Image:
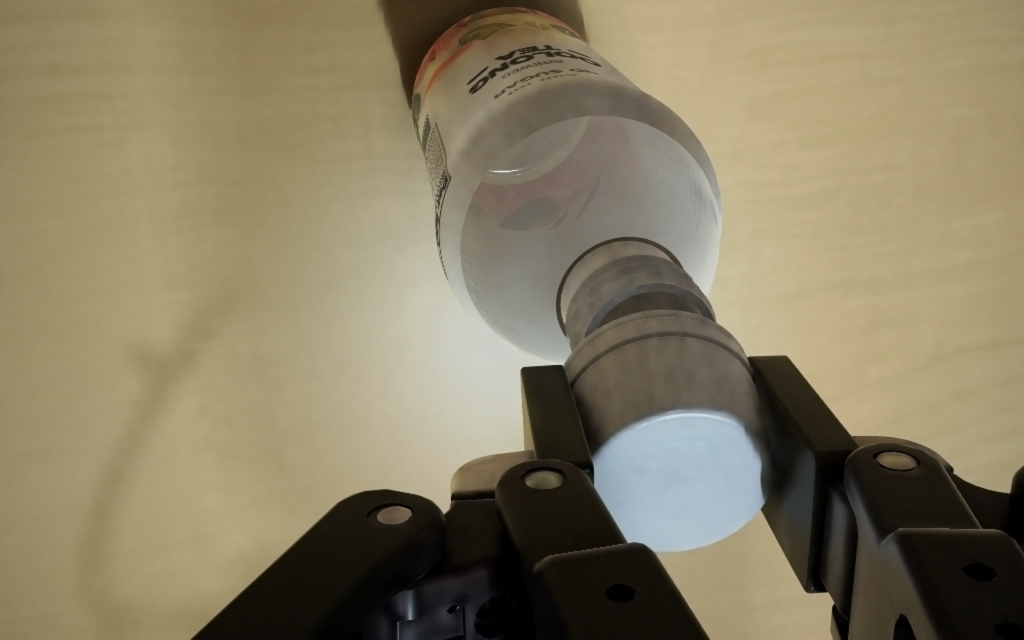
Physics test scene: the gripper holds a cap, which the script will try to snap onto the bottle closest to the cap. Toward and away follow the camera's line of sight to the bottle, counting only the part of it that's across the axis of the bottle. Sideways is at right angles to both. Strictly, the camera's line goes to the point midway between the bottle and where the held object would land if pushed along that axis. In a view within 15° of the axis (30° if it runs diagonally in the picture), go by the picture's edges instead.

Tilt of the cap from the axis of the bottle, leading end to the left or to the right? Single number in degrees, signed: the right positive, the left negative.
8.3
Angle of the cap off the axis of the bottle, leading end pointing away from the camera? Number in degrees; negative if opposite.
-5.8
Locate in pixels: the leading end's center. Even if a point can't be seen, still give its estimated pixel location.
(652, 389)
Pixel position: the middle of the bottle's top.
(650, 347)
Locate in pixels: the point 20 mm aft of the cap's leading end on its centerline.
(675, 471)
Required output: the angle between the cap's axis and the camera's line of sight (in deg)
39.5 degrees
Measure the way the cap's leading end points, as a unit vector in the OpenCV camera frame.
[-0.05, -0.56, 0.83]
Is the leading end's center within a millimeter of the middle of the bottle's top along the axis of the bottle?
no
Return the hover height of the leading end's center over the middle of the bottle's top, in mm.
14 mm
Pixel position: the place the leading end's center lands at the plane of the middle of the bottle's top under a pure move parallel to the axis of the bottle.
(632, 352)
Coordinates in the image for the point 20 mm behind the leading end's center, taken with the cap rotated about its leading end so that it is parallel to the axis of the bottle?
(687, 454)
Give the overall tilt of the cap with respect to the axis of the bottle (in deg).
10.1 degrees
